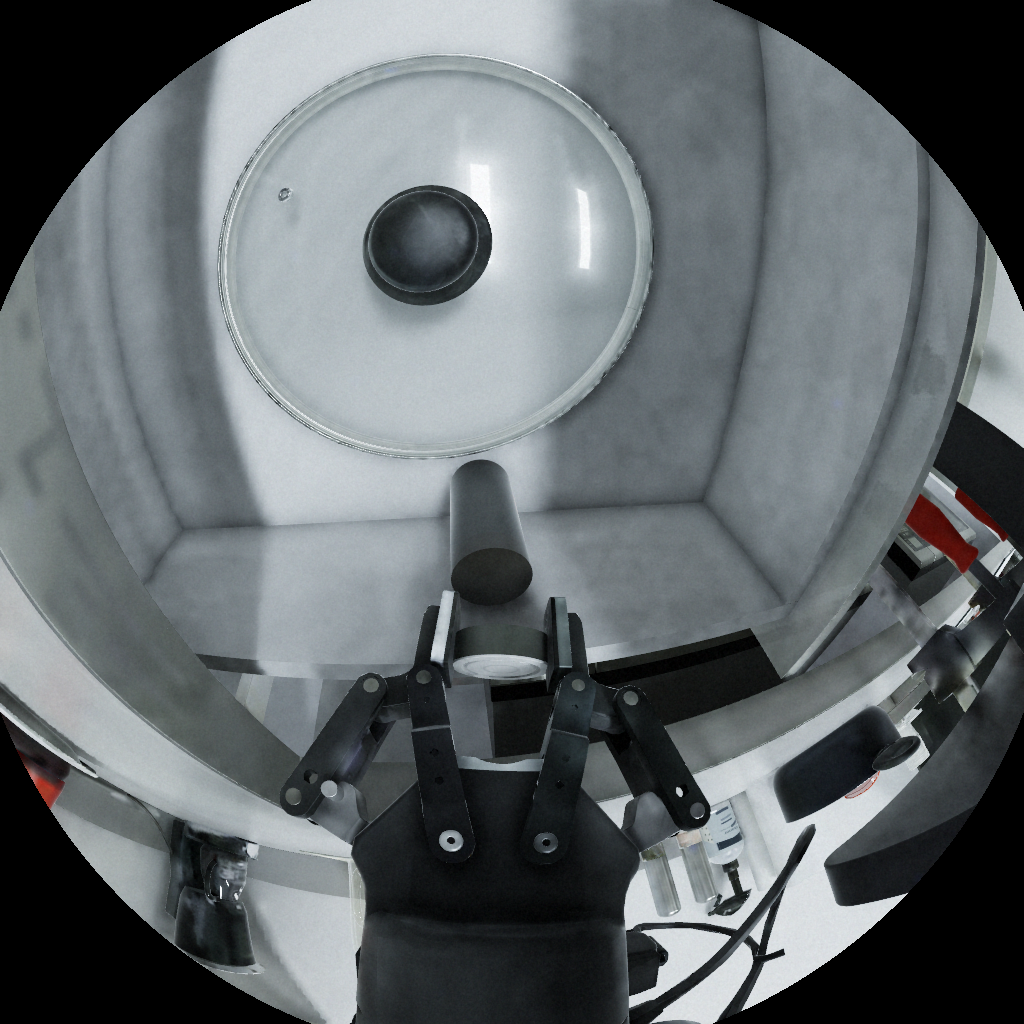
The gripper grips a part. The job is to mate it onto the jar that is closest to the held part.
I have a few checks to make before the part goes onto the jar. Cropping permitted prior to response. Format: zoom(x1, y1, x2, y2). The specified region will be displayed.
zoom(380, 510, 580, 710)
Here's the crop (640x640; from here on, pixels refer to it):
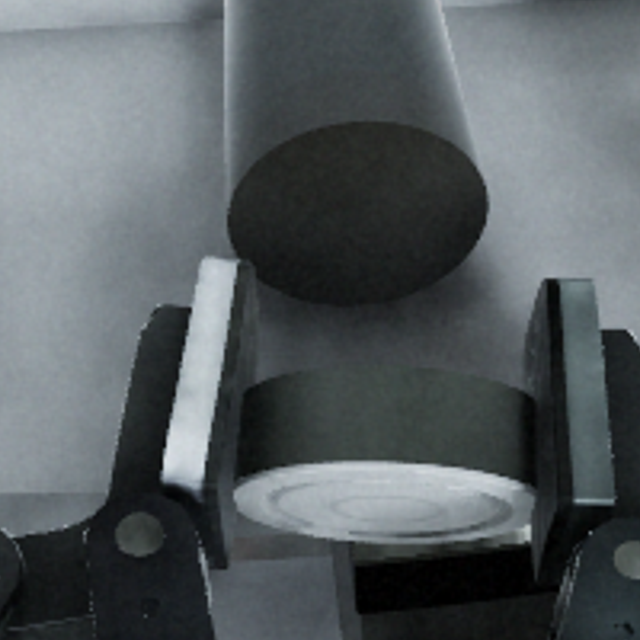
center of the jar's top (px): (358, 220)
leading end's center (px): (390, 417)
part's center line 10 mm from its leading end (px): (388, 489)
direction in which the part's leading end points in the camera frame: [0.02, -0.80, 0.61]
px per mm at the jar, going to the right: 6.5
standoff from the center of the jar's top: 37.2 mm
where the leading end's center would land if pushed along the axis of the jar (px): (361, 220)
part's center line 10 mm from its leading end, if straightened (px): (399, 480)
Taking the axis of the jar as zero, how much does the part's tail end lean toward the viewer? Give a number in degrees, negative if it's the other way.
-17
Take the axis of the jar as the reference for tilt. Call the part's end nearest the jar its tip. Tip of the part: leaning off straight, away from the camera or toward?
Toward
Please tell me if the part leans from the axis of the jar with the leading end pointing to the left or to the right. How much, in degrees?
right, 10 deg
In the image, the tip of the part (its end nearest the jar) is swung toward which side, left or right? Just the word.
right
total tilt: 19 deg
